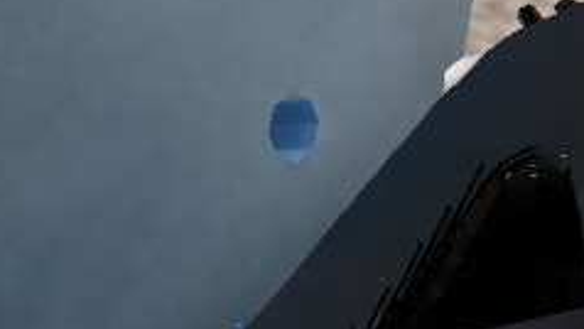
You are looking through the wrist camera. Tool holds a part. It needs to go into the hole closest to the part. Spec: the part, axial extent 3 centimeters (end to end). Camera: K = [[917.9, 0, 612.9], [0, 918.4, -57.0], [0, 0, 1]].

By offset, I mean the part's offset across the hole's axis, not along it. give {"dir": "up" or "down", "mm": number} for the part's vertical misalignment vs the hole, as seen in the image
{"dir": "up", "mm": 2}
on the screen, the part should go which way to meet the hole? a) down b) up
a
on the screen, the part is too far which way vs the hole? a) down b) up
b
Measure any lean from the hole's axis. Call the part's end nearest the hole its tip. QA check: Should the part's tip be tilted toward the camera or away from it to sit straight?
The tip should be tilted 5.9° toward the camera.
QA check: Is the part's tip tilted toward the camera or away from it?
The tip is tilted 5.9° away from the camera.
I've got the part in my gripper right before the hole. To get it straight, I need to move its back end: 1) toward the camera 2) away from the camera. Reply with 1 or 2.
2
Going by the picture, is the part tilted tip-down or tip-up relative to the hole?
tip-down
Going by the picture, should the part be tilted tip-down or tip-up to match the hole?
tip-up
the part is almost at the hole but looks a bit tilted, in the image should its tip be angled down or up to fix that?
its tip should be angled up.
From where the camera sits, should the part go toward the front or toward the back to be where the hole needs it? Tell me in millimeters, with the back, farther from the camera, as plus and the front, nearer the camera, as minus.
+1 mm
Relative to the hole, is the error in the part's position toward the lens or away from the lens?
Toward the lens
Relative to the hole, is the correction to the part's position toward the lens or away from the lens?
Away from the lens
